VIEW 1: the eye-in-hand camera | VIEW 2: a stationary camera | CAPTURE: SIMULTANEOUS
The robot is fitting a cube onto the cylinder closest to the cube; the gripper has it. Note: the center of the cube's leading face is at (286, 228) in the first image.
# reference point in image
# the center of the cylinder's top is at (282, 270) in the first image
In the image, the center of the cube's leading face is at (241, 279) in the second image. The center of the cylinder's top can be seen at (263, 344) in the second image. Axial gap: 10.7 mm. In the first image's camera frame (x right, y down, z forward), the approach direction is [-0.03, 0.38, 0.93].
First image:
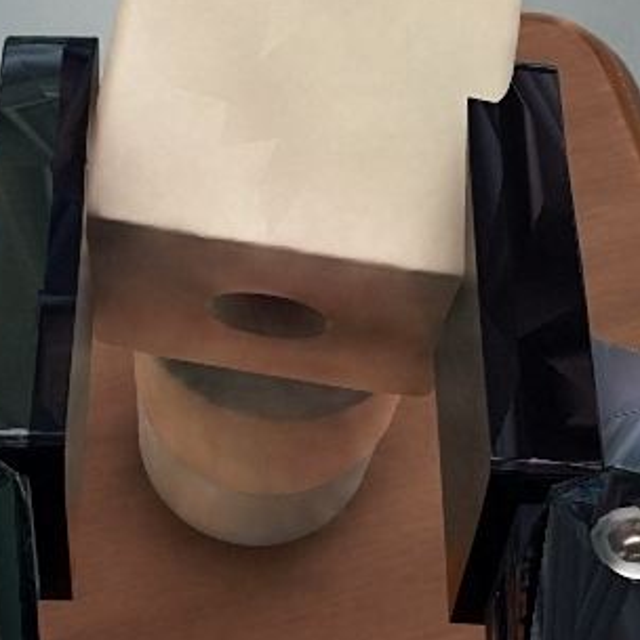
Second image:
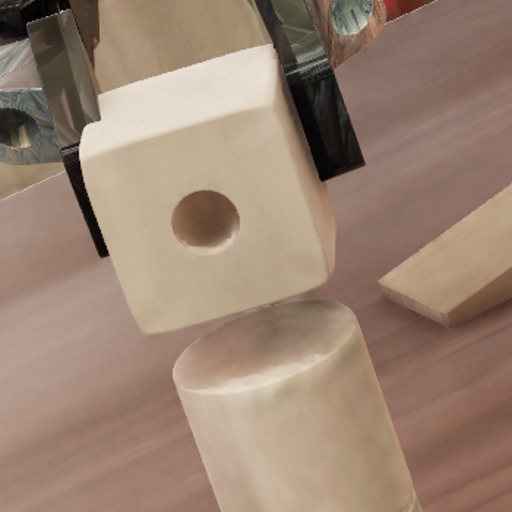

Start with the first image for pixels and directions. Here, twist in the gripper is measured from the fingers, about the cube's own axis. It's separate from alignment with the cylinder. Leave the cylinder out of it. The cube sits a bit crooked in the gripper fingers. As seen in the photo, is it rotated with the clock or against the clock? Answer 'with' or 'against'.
with
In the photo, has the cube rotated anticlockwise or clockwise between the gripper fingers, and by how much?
It has rotated 8° clockwise between the fingers.
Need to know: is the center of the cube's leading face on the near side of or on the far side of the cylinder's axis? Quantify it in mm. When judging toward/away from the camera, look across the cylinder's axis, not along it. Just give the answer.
near side, 0.3 mm
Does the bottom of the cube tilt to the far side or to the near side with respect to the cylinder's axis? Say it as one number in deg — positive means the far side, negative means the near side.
1
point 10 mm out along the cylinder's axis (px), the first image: (287, 228)
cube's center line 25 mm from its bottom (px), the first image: (304, 104)
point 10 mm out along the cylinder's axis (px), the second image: (242, 284)
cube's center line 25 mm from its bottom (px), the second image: (187, 127)
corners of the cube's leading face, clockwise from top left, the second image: (151, 273), (338, 218), (336, 286), (141, 343)
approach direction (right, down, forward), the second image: [0.32, 0.88, 0.35]
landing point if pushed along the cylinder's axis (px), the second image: (263, 343)
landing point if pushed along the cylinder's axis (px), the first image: (280, 272)
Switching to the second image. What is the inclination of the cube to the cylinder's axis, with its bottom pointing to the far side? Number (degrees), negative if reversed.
-1
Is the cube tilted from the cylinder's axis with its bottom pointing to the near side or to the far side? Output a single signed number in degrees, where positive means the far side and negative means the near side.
-1
